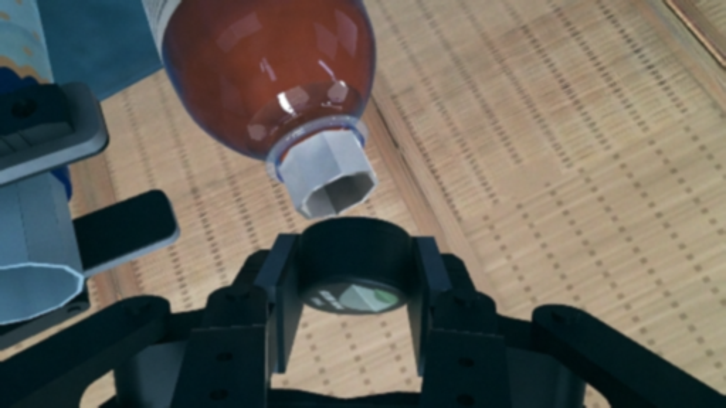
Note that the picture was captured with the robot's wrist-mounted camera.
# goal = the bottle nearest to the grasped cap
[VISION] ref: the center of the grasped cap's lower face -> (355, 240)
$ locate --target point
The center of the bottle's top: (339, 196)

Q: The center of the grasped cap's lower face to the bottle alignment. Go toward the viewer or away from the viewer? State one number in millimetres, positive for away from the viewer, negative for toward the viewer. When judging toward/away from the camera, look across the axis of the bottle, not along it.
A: -2
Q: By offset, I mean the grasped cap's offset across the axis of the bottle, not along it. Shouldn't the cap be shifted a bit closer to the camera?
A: Yes
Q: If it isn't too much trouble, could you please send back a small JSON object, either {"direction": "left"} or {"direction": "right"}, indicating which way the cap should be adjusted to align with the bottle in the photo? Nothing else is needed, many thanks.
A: {"direction": "right"}
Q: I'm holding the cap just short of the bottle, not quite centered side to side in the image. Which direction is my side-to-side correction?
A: Rightward.
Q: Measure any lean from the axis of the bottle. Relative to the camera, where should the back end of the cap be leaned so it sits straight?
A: Away from the camera
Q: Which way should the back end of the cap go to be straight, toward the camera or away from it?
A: Away from the camera, by 7.1°.
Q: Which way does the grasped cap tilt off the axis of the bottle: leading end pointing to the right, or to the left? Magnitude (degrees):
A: right, 23.4 deg
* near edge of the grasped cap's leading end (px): (347, 215)
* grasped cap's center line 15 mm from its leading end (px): (354, 292)
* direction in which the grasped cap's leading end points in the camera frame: [0.01, -0.88, 0.47]
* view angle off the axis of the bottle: 65.6 deg
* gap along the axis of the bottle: 13 mm
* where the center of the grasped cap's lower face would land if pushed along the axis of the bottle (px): (337, 200)
